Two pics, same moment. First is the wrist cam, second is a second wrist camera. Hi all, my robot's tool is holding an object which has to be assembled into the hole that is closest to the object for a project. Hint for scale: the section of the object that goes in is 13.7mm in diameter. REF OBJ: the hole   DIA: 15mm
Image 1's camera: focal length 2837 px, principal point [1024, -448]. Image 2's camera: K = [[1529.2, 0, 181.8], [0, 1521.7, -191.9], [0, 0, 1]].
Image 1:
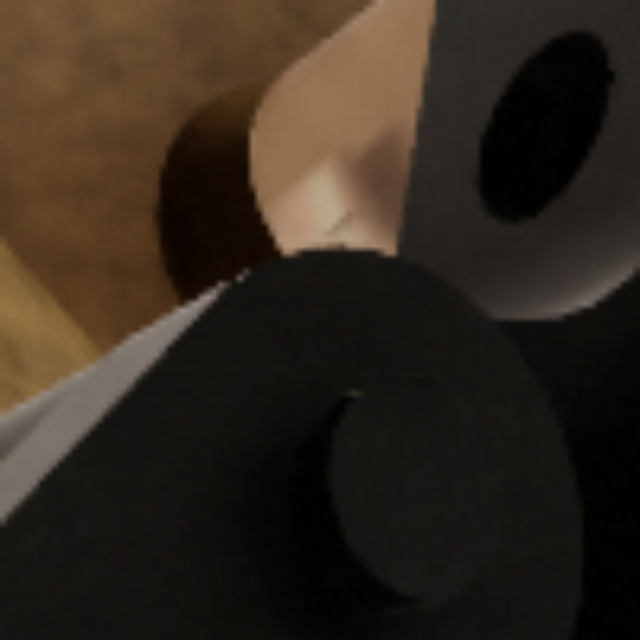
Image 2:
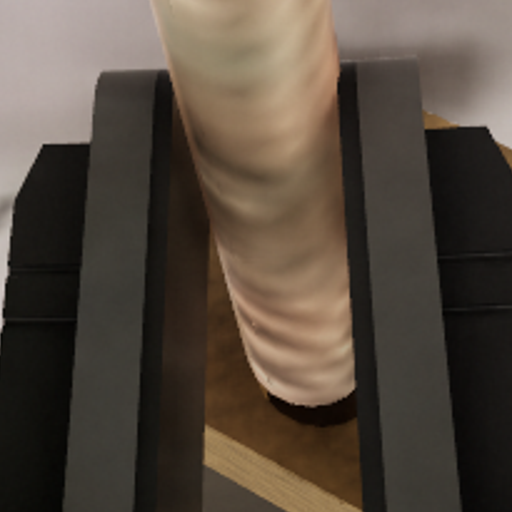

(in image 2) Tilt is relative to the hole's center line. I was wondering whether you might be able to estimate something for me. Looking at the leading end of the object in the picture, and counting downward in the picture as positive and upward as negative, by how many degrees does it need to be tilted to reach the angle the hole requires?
-9°

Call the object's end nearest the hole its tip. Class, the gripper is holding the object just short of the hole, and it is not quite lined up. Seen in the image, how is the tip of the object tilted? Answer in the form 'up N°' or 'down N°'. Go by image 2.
down 9°

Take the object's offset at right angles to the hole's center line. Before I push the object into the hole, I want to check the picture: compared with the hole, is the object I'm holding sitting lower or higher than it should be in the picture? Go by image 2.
lower

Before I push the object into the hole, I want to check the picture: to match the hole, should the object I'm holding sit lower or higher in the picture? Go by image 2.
higher

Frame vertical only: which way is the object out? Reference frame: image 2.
Toward the bottom

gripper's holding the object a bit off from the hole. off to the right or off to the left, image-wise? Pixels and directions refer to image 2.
to the left

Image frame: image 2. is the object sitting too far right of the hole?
no
